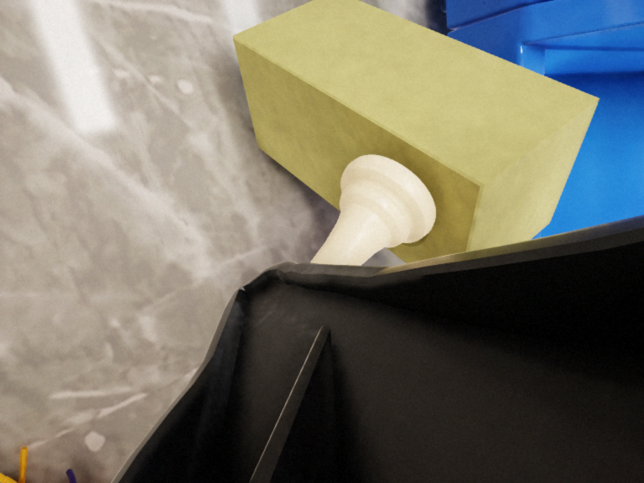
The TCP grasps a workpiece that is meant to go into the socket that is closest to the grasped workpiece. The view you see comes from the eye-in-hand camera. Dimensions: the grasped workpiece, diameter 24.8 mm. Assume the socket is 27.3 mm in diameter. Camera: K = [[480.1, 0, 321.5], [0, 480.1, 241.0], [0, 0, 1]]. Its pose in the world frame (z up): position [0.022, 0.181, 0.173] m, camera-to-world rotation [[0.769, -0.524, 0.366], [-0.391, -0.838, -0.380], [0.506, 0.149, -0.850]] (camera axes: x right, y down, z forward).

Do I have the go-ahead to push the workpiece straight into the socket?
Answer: Not yet. Swing the workpiece's back end 13.7 deg toward the top of the picture and 2.7 deg further from the camera, pivoting on its leading end. Shift the workpiece 2 mm toward the bottom of the picture and 13 mm further from the camera. Then push it straight in.
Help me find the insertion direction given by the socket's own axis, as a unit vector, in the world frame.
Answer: [1.00, 0.00, 0.00]
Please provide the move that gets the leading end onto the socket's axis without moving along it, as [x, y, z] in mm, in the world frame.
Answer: [0.0, -7.0, -11.3]
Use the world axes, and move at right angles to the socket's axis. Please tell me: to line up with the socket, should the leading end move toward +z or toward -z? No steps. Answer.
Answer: -z
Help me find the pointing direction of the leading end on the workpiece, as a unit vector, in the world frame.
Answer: [0.97, 0.20, -0.14]
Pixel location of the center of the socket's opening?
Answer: (390,203)
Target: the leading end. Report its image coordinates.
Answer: (391,194)
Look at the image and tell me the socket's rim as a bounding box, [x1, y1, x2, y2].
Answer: [356, 157, 428, 246]
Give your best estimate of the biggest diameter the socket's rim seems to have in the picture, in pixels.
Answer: 102
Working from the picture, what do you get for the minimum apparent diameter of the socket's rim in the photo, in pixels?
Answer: 53
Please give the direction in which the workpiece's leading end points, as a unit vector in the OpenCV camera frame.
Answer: [0.60, -0.69, 0.40]
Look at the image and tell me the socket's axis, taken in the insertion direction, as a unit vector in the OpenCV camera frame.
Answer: [0.77, -0.52, 0.37]
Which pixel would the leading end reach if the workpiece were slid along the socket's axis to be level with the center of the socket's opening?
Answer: (409,181)
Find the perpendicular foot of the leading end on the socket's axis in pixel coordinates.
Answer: (373,214)
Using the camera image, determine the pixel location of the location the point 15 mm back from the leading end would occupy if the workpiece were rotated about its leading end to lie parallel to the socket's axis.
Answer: (344,226)
